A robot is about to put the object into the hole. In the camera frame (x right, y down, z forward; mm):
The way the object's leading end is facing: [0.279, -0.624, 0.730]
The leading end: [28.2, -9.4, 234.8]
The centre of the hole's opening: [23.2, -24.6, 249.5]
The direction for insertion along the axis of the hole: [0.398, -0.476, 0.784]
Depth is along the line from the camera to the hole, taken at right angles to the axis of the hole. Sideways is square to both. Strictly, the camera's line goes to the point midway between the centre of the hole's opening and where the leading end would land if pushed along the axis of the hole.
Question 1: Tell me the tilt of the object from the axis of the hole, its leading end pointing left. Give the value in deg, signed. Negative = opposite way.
10

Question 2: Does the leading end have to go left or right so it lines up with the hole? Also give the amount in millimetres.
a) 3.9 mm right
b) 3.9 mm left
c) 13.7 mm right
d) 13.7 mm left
d

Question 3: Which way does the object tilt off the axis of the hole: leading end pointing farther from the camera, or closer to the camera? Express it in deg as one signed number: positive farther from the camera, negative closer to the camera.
-4
